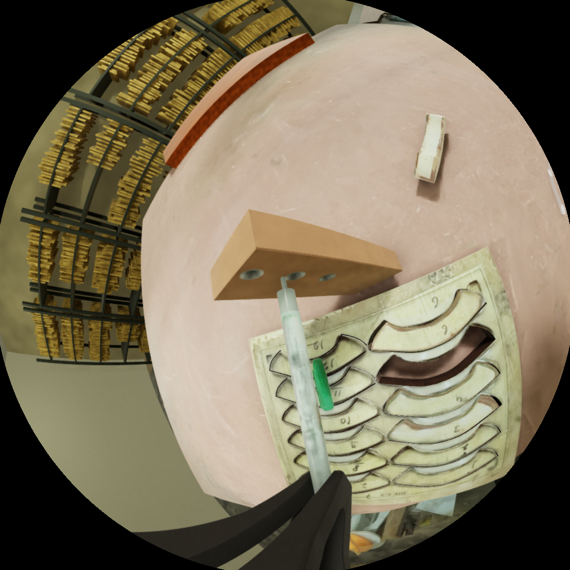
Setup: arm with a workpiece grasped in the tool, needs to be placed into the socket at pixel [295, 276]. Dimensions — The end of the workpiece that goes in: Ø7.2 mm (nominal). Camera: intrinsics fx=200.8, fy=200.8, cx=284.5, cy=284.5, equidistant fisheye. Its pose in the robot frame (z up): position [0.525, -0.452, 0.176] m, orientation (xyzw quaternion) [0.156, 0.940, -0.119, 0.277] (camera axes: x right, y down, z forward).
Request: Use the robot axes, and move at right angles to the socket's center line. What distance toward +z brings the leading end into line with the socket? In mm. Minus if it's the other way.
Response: -10

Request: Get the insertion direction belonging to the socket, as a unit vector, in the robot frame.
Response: [0.00, -1.00, 0.00]

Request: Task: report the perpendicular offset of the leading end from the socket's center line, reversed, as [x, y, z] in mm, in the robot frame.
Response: [-0.6, 0.0, -10.1]

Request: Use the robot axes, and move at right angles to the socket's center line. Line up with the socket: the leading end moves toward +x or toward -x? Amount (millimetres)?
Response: -x, 1 mm

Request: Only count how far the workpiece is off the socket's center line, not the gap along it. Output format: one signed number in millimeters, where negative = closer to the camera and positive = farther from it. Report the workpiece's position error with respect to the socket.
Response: -9

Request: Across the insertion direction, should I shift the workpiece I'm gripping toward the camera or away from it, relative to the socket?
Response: I should shift it away from the camera.

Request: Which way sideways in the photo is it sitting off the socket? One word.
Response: left

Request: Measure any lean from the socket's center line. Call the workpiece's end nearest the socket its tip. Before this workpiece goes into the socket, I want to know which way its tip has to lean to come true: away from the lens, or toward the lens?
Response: Toward the lens

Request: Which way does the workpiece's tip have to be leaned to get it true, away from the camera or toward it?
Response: Toward

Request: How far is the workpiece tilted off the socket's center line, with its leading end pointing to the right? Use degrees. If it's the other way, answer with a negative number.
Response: 2

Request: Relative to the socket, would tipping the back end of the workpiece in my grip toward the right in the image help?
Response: Yes

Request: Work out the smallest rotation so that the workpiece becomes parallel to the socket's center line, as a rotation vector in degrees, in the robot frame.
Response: [-8, 0, -2]

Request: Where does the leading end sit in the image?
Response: (282, 276)

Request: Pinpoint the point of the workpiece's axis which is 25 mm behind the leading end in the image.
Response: (293, 335)

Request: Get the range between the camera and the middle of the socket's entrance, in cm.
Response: 9.3 cm

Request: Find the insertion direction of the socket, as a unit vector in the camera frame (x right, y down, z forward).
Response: [-0.23, -0.92, 0.31]

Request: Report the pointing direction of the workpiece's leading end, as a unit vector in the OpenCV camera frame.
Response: [-0.17, -0.88, 0.43]

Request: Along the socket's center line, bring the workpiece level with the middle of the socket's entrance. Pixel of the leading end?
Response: (281, 272)
